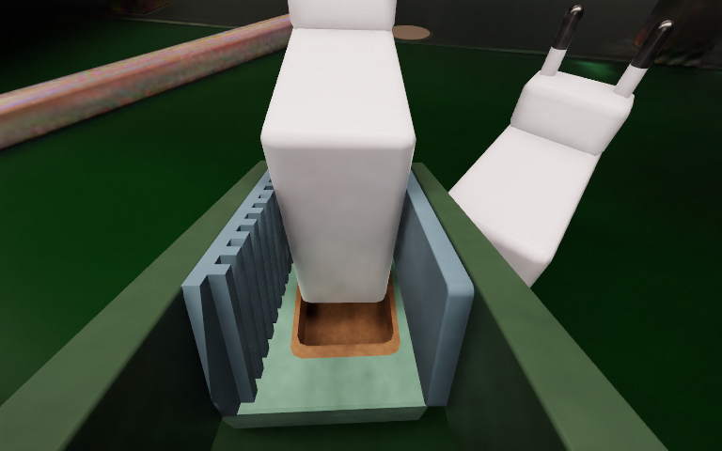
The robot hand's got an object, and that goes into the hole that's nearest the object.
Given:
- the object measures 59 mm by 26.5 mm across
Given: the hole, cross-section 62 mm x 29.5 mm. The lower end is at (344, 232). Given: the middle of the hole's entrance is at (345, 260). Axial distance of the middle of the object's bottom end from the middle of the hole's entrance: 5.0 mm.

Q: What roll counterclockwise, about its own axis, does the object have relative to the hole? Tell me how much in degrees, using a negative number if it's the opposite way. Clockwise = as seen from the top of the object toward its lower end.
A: -1
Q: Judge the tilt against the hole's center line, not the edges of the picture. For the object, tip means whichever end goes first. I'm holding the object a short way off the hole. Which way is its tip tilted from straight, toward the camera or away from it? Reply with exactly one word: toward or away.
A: away
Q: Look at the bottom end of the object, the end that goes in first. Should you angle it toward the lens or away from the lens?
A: toward
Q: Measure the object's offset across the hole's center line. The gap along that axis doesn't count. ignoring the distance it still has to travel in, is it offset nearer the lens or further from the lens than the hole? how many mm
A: further from the lens, 9 mm
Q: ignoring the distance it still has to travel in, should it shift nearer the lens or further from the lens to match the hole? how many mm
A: nearer the lens, 9 mm
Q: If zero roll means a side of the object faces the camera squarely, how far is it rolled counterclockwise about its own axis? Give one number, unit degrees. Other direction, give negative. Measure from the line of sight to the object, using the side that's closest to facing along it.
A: -1
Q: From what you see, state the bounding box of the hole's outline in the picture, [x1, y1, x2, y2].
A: [296, 201, 394, 346]
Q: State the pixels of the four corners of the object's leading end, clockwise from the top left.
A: (316, 179), (374, 180), (383, 304), (303, 304)
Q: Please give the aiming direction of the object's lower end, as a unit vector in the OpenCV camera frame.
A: [-0.03, 0.63, 0.78]
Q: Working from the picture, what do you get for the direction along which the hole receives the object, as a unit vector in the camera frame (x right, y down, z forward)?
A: [-0.01, 0.67, 0.74]
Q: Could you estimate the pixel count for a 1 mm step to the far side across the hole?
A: 2.2
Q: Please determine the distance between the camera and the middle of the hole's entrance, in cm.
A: 11.5 cm
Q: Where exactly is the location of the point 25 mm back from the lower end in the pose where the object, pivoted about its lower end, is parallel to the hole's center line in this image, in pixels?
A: (342, 180)
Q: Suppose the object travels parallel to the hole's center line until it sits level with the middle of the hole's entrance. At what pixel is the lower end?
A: (344, 240)
